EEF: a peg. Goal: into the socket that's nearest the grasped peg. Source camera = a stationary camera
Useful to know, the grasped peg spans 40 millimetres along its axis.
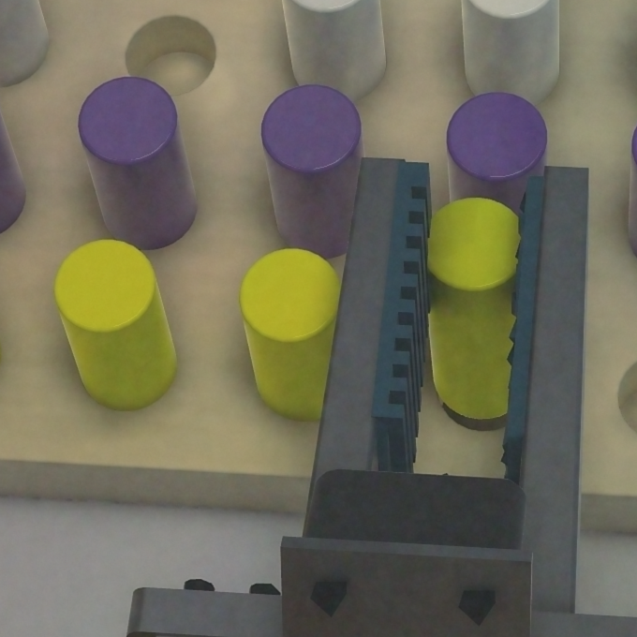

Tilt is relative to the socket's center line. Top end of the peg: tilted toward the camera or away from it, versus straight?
Away
